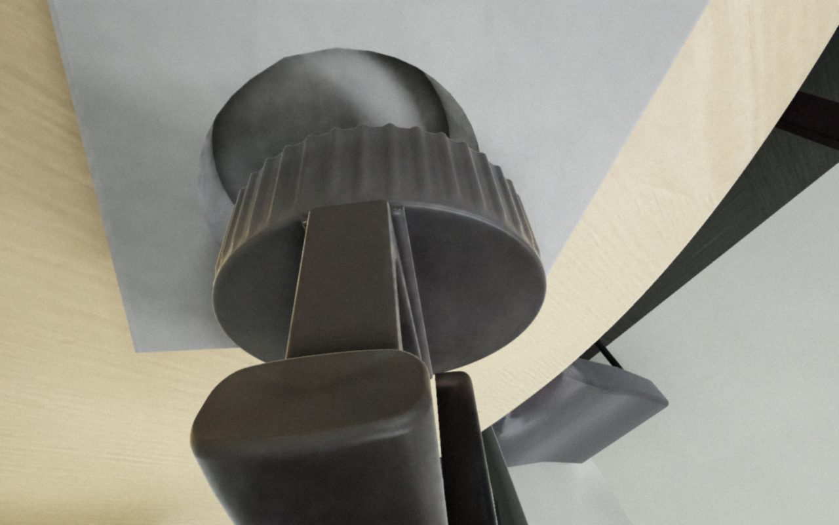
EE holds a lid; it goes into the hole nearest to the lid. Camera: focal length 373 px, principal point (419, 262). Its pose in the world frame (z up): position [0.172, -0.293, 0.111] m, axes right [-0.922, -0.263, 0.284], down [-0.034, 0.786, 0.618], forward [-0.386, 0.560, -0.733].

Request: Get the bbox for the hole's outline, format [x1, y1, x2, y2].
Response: [199, 49, 481, 302]
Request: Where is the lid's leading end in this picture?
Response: (384, 249)
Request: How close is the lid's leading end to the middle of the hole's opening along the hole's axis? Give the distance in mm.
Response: 13.3 mm
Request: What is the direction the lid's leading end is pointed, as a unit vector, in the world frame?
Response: [-0.12, -0.24, -0.96]
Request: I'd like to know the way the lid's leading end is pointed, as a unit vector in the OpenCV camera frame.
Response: [-0.10, -0.78, 0.62]
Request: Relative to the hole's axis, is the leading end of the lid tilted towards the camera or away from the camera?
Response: towards
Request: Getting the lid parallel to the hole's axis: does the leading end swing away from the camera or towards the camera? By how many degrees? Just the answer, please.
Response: away, 9 deg
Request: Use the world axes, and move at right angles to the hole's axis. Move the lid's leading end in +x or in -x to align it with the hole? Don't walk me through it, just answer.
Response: +x
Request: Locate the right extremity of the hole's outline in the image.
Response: (482, 162)
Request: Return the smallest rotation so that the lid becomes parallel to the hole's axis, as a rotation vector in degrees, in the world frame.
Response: [14, -7, 0]
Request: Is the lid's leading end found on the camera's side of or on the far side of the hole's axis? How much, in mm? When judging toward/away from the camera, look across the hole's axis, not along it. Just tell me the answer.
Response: far side, 7.0 mm
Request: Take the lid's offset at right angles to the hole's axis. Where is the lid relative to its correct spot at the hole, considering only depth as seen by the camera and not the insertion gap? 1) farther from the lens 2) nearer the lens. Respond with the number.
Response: 1
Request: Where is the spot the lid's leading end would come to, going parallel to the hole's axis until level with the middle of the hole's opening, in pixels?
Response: (373, 220)
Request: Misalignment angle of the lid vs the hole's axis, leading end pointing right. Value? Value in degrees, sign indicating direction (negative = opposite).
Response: 12
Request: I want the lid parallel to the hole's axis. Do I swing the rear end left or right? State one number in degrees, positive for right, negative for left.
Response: 12
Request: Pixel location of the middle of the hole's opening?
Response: (354, 203)
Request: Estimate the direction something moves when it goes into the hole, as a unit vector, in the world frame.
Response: [0.00, 0.00, -1.00]
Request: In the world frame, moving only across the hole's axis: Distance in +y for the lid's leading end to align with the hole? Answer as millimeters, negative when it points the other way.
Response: -4.8
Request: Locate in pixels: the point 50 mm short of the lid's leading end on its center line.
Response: (396, 480)
